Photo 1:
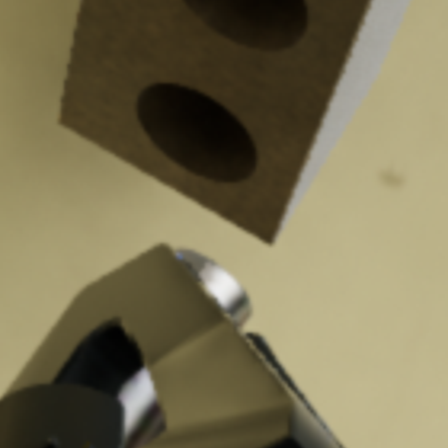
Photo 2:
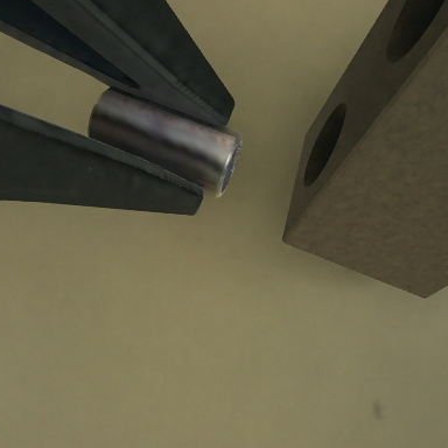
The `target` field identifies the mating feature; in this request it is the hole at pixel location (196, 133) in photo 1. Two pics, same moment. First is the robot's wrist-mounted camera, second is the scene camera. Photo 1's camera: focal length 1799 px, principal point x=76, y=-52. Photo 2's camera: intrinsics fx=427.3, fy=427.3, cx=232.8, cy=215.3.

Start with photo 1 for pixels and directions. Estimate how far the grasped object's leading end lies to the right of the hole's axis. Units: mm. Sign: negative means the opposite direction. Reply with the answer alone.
+11.3
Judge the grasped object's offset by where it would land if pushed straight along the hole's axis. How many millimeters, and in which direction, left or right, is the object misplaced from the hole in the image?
11.3 mm, right
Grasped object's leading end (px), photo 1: x=211, y=281
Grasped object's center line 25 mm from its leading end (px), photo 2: x=104, y=117
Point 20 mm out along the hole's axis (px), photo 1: x=114, y=252
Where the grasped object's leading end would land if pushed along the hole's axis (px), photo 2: x=308, y=197
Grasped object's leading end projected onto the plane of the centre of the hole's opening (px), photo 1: x=268, y=191
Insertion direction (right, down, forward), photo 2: [0.93, 0.37, 0.09]
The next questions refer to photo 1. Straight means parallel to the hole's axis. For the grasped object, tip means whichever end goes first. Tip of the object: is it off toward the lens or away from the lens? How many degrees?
Toward the lens, 8°
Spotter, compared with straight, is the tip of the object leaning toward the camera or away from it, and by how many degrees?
Toward the camera, 8°
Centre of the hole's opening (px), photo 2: x=323, y=145
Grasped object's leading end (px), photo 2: x=231, y=166
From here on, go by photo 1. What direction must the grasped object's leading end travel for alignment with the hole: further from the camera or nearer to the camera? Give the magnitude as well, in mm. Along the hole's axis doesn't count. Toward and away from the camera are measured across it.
Nearer, 1.8 mm
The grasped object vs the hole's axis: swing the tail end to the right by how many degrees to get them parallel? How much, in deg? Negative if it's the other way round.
+4
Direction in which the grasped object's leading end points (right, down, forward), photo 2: [0.93, 0.37, -0.07]
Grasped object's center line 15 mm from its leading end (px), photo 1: x=137, y=378
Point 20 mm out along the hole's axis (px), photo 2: x=226, y=104
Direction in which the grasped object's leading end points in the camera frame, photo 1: [0.60, -0.67, 0.44]
